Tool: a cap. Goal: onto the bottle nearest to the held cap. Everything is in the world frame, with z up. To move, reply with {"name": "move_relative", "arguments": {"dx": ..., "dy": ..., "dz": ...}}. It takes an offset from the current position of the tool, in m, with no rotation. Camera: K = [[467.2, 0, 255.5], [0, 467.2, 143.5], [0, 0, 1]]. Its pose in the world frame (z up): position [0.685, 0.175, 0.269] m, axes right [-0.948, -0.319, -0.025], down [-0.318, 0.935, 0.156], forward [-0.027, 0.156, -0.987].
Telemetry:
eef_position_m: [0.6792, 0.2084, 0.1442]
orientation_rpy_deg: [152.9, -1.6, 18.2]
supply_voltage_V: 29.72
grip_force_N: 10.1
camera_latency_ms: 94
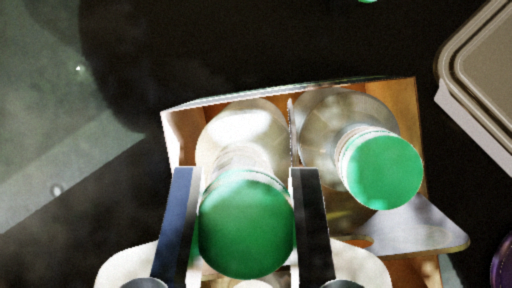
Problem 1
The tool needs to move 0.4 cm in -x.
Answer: {"name": "move_relative", "arguments": {"dx": -0.0040, "dy": 0.0000, "dz": 0.0000}}
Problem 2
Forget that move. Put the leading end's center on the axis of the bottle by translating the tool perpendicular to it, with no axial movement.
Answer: {"name": "move_relative", "arguments": {"dx": 0.0034, "dy": 0.0039, "dz": 0.0000}}
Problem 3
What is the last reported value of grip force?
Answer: 10.1 N
